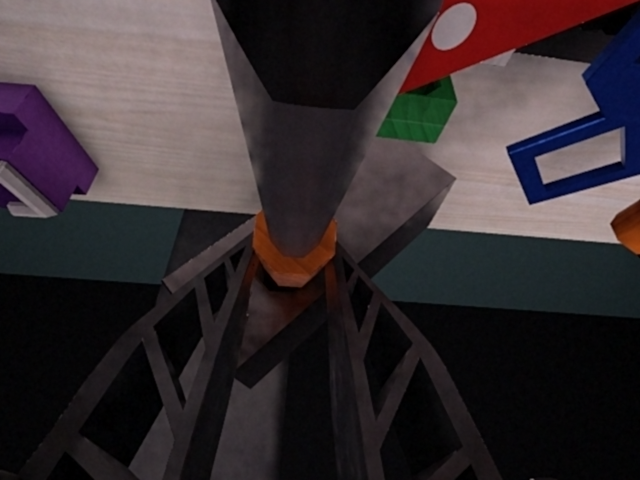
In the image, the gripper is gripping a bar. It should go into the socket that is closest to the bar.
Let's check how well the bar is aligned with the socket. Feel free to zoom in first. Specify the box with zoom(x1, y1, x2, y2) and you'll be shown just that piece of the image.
zoom(130, 90, 410, 370)
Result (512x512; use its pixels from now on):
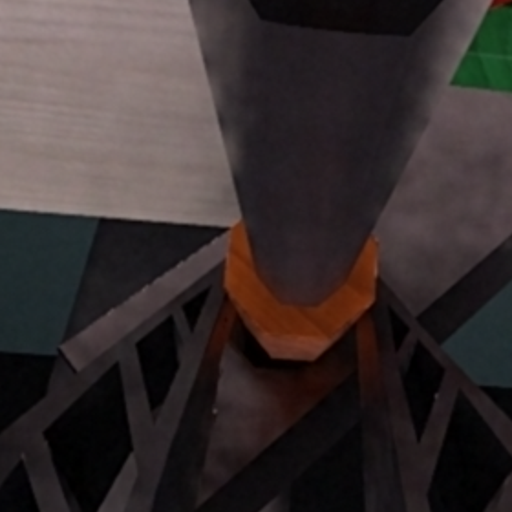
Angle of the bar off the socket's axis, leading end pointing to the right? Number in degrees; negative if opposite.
-1
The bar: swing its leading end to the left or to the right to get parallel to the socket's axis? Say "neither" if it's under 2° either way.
neither
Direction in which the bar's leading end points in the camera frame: [-0.10, 0.20, 0.97]
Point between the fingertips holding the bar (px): [301, 269]
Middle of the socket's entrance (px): [281, 322]
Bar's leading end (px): [296, 311]
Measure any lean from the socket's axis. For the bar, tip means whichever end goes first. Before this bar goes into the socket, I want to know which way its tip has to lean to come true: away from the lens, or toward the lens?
Toward the lens
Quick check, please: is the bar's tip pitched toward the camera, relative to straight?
No
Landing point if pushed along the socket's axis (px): [297, 321]
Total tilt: 19°
